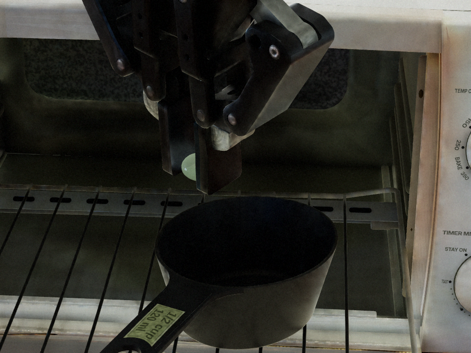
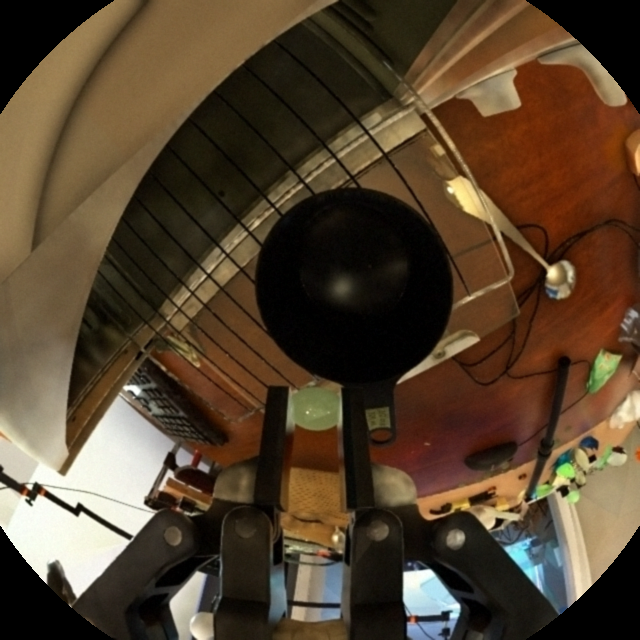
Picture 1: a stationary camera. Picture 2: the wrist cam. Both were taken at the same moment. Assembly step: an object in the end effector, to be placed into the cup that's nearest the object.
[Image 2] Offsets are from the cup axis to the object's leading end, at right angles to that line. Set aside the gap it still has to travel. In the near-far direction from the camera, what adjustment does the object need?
Move it nearer the camera.

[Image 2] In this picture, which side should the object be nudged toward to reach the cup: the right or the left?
It should be nudged toward the right.

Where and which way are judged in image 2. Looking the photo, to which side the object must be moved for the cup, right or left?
Right

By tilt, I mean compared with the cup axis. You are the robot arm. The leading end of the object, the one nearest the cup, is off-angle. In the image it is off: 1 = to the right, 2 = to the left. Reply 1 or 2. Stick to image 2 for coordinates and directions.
2

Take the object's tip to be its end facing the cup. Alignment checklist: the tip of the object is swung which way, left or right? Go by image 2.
left

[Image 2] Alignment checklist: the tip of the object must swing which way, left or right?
right
